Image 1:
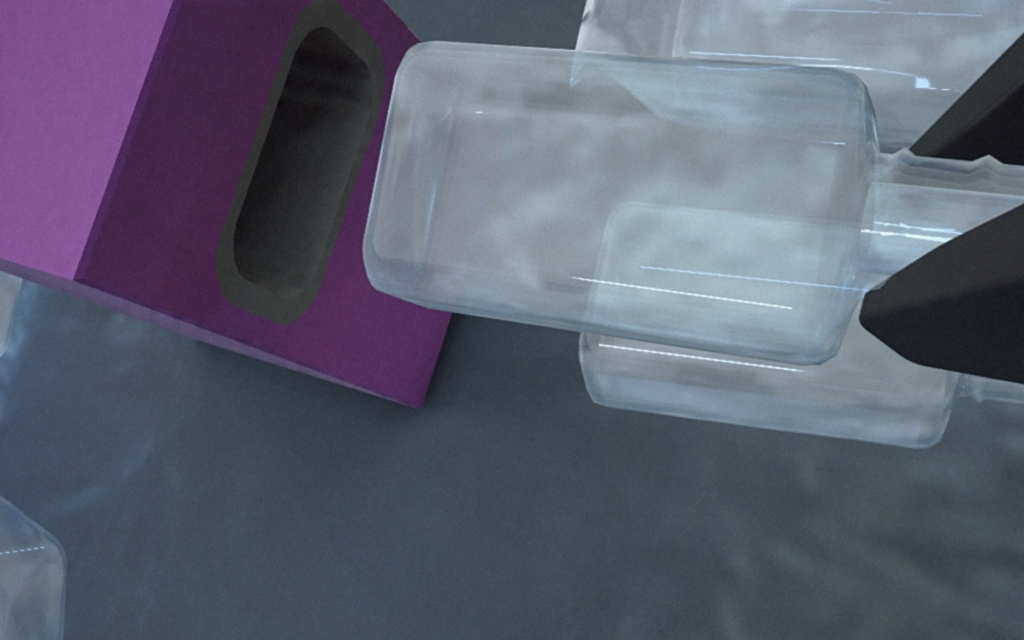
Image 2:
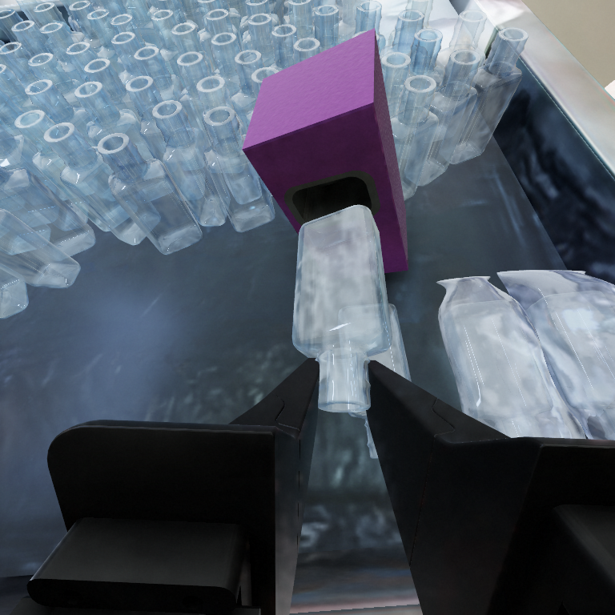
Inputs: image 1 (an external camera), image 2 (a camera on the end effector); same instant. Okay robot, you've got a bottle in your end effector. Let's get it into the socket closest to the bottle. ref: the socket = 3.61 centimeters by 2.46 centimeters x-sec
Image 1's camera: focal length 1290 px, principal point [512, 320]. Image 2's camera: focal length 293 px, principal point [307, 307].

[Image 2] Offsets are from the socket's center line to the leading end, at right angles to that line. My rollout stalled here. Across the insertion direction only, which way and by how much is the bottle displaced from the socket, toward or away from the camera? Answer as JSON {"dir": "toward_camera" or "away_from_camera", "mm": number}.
{"dir": "away_from_camera", "mm": 2.3}
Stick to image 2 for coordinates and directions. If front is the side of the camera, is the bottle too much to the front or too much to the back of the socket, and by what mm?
Too much to the back, 2.3 mm.
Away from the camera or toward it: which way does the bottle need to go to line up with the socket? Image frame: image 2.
toward
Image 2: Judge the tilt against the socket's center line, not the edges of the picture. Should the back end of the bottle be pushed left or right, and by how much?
Left, 4°
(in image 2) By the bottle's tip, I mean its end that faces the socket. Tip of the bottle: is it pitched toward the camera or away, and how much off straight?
Away, 5°
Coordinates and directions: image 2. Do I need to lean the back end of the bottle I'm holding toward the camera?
No.
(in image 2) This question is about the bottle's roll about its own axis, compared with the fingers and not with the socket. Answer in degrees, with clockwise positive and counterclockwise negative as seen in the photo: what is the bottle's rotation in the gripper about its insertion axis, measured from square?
-27°
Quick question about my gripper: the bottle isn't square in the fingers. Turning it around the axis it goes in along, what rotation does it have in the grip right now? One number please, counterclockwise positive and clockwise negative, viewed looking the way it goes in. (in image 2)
27°
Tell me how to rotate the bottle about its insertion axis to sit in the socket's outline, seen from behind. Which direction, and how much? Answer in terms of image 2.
Clockwise, 4 degrees
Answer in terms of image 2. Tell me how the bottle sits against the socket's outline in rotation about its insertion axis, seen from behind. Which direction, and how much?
Counterclockwise, 4 degrees
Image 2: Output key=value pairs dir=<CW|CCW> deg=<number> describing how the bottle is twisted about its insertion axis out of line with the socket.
dir=CCW deg=4
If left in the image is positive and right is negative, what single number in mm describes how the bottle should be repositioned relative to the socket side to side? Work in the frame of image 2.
+4.1 mm
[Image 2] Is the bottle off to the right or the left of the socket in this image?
The right
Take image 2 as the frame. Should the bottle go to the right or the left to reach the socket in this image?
The left
